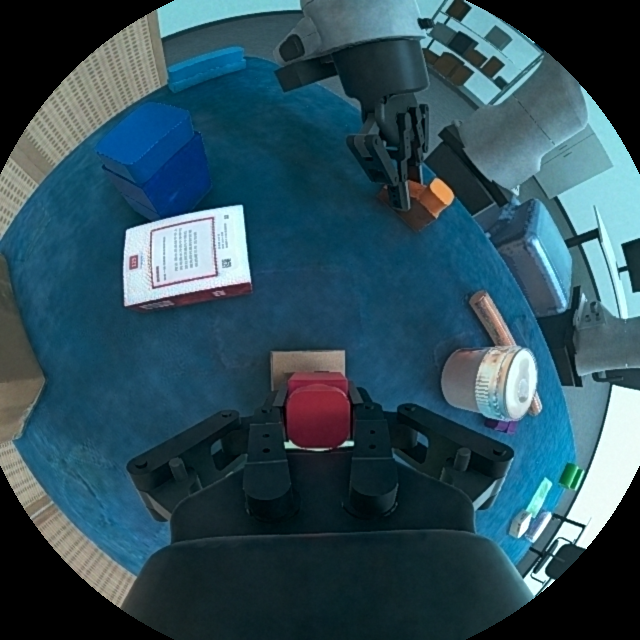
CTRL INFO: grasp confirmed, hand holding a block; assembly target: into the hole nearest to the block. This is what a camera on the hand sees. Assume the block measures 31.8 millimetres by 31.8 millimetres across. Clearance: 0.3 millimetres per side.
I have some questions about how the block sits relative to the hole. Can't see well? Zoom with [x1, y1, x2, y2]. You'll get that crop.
[260, 300, 420, 460]
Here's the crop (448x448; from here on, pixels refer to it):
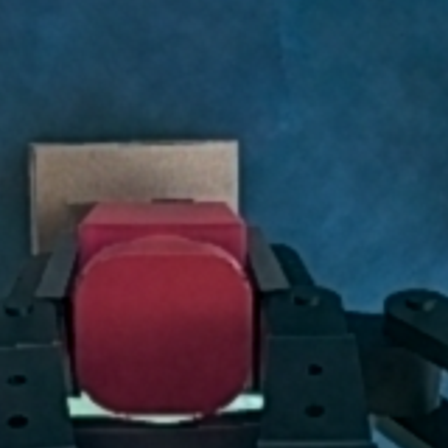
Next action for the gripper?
Tilt the block's back end 12.8 degrees right, pivoting on its leading end. Move the block 5.5 mm left and 0.8 mm toward the bottom of the picture. Then guide it straight in.
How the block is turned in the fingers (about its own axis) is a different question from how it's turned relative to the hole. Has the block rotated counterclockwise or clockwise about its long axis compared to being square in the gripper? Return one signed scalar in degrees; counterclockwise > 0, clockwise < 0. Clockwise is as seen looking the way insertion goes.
-1.8
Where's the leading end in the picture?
[162, 265]
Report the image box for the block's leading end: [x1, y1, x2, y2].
[96, 201, 227, 326]
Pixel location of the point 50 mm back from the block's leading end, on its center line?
[162, 322]
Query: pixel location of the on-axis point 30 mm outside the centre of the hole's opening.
[159, 289]
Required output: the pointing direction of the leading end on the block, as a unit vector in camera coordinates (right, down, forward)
[-0.01, 0.11, 0.99]
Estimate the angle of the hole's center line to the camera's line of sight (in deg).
15.1 degrees
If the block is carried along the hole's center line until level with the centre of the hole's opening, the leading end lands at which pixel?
[154, 259]
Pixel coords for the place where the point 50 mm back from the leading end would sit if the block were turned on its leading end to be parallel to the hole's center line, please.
[226, 317]
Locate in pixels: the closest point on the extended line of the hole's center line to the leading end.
[140, 269]
